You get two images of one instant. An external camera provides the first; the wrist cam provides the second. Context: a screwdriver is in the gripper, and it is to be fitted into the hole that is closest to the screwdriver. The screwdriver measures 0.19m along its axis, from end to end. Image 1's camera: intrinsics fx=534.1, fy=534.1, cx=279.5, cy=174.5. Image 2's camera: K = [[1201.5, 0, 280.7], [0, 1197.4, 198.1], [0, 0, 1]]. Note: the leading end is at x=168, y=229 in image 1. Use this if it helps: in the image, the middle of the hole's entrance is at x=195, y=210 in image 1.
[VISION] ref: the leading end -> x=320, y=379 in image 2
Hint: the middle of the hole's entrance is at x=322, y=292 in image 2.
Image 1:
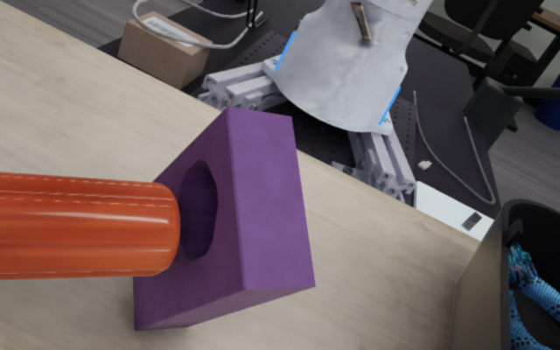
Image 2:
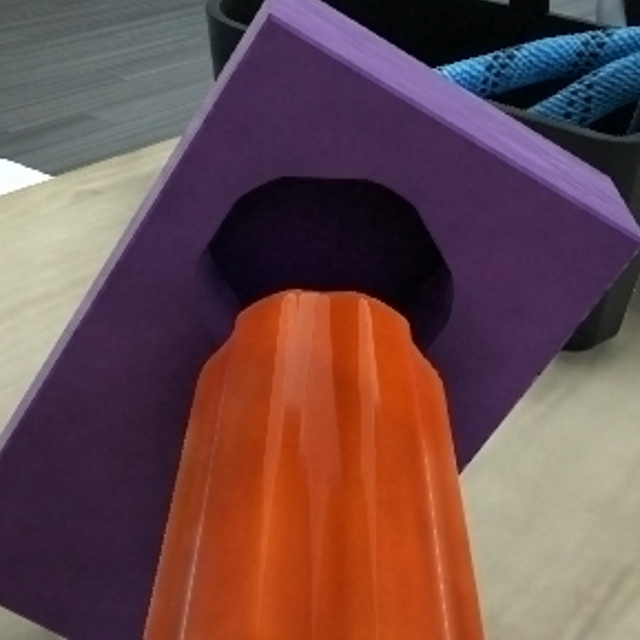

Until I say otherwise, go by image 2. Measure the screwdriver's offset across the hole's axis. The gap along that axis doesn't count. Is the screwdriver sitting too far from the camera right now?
Yes

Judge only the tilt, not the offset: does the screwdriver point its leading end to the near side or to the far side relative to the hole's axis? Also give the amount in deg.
0 deg
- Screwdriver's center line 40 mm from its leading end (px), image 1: x=32, y=226
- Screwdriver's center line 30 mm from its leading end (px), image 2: x=316, y=528
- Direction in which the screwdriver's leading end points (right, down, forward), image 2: [0.04, -0.36, 0.93]
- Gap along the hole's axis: 7 mm
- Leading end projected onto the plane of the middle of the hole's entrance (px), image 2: x=321, y=353
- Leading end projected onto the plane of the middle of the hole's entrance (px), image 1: x=187, y=229

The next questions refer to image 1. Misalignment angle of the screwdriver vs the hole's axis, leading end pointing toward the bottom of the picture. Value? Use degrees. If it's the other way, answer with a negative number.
0
